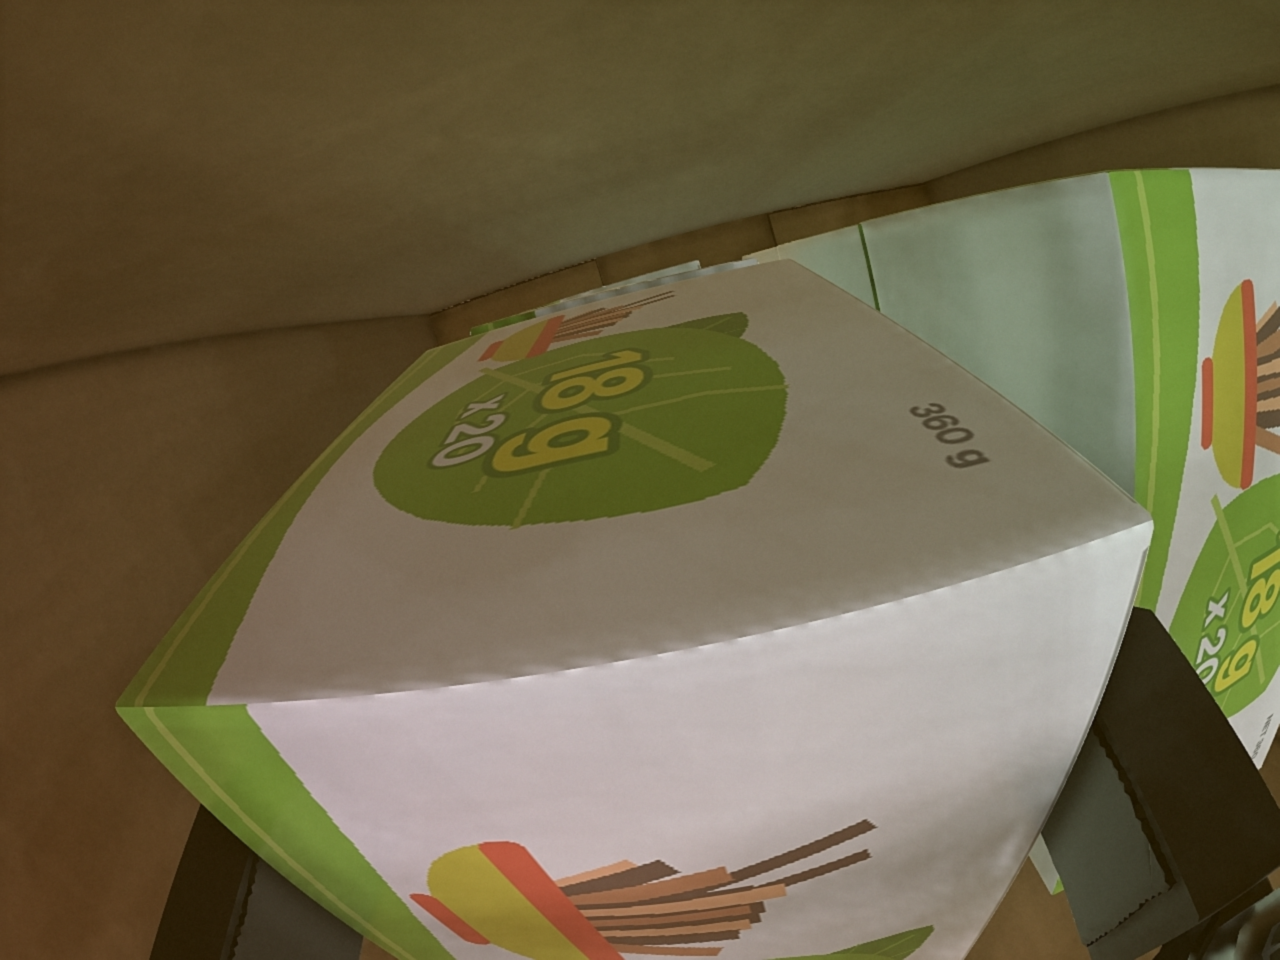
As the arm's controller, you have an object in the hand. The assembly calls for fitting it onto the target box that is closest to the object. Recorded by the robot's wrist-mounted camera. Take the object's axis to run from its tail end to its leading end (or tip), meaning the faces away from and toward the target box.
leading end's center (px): (681, 592)
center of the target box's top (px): (676, 555)
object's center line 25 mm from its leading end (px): (689, 668)
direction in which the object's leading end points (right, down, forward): [-0.01, -0.47, 0.88]
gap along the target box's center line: 19.5 mm
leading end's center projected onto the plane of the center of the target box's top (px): (676, 557)
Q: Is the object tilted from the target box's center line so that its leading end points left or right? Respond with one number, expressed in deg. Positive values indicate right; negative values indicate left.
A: 1
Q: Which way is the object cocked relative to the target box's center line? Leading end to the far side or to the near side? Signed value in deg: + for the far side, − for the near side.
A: -10
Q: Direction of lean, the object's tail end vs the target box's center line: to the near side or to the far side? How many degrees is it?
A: 10° to the far side
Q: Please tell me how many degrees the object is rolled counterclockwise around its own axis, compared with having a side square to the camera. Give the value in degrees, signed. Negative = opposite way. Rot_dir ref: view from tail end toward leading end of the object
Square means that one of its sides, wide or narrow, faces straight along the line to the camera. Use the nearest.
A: 7
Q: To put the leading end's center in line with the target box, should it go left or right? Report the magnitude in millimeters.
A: 0.1 mm left
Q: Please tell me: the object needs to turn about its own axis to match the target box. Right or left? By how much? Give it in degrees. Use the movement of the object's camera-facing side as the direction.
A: 0°
